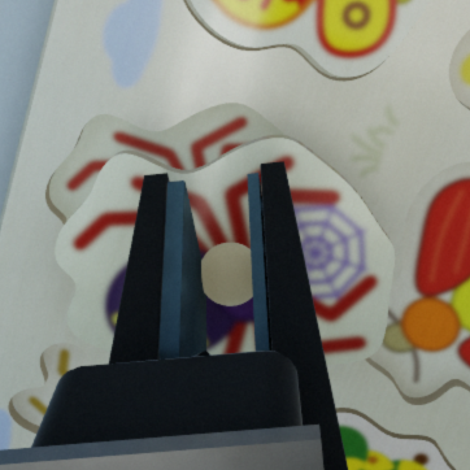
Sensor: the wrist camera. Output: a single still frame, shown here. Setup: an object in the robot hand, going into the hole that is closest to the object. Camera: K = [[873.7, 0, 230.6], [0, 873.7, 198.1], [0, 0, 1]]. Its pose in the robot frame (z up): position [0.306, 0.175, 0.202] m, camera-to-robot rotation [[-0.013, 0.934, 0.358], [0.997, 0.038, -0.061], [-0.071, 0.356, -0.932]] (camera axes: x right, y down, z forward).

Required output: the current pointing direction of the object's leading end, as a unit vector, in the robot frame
[0.11, -0.03, -0.99]

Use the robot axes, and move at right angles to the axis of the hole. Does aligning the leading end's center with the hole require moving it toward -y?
Yes

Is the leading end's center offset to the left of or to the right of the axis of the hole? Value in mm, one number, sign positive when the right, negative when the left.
10

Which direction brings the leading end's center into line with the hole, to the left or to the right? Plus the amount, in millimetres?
10 mm left

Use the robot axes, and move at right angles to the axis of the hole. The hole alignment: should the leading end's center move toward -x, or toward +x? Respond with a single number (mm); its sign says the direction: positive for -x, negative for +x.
-1

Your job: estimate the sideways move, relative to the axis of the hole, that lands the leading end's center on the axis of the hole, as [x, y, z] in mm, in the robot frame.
[1.5, -11.0, 0.0]

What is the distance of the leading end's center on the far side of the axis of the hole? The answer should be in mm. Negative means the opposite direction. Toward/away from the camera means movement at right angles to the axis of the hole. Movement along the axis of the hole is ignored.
-4

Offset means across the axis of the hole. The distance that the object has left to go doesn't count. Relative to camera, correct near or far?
Far

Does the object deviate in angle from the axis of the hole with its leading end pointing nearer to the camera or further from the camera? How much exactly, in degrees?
6° further

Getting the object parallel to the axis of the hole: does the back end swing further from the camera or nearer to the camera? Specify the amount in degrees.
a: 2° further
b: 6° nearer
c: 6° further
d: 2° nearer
c

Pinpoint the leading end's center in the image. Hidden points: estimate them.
[224, 277]

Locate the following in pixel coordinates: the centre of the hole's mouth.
[188, 222]

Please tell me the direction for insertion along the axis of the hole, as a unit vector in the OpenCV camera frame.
[0.07, -0.36, 0.93]

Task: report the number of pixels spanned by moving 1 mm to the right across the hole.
4.2

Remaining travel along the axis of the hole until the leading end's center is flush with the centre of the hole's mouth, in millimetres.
32 mm

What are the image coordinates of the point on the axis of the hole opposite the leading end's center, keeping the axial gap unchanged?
[170, 281]

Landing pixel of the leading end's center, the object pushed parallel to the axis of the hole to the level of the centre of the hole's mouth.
[234, 218]

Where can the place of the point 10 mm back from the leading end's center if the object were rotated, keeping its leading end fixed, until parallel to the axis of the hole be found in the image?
[220, 300]
